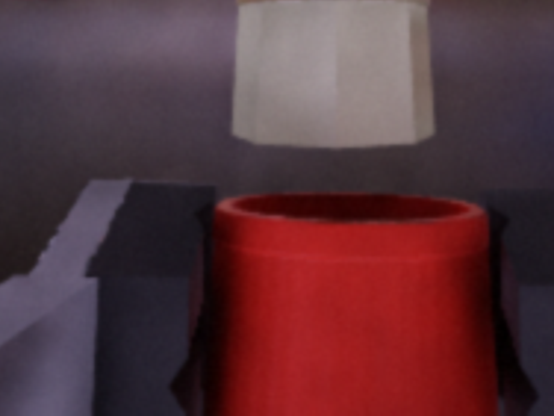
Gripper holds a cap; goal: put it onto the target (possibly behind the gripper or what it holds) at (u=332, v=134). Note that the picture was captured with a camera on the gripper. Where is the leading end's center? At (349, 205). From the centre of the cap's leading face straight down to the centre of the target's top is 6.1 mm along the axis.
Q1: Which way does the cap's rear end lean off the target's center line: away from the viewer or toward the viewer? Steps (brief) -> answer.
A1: Leading end at (349, 205)
10 mm back along its center line: (350, 323)
If it were straight, that would be at (351, 321)
The difference has a component of 2.7 px toward the viewer
At about 3.46 px/mm, that's 2.7 / 3.46 = 0.8 mm
Its rear end leans asin(0.8 / 10) = 5° that way, so its leading end points away from the viewer
So: Toward
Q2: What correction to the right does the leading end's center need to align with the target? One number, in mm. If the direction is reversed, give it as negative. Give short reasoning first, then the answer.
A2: Leading end at (349, 205), target at (332, 134)
Gap along the axis ≈ 6.1 mm
Pushed straight on, it lands at (349, 140)
Its miss has a component of 16.6 px to the right
Scale that way ≈ 8.21 px/mm
Offset = 16.6 / 8.21 = 2.0 mm
So: -2.0
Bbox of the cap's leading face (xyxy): [211, 192, 489, 223]
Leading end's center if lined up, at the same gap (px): (332, 193)
